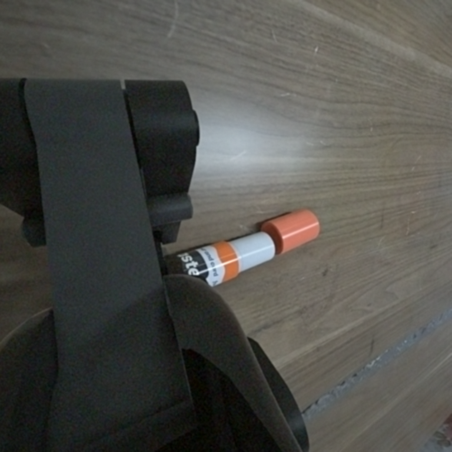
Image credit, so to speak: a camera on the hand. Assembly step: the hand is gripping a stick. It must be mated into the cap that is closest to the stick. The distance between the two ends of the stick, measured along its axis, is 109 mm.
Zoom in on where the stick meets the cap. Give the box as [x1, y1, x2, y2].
[170, 180, 320, 330]
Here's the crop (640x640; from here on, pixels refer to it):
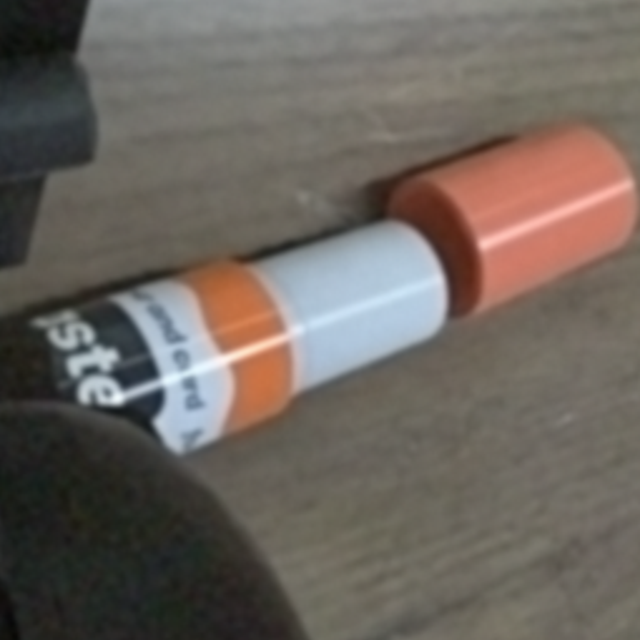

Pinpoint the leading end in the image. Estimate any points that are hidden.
(402, 280)

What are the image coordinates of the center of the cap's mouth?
(431, 249)

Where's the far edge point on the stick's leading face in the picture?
(368, 293)

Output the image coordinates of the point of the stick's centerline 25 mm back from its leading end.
(283, 324)

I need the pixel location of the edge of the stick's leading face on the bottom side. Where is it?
(426, 338)

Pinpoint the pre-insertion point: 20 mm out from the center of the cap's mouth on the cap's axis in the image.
(334, 289)

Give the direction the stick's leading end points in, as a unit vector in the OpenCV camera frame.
[0.83, -0.23, 0.51]

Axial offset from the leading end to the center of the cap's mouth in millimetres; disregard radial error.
6 mm

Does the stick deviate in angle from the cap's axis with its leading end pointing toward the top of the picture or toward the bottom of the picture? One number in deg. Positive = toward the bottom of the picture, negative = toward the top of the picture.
2

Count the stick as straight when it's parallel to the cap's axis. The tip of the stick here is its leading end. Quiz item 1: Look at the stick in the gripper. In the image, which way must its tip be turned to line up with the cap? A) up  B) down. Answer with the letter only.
A

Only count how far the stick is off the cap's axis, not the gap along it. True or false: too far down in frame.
True

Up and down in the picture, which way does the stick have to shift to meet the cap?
Up

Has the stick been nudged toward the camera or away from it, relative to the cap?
Away from it

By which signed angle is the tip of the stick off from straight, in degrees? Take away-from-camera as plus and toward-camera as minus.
+7°

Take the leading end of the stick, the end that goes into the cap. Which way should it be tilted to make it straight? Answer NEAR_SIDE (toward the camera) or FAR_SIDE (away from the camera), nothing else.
NEAR_SIDE
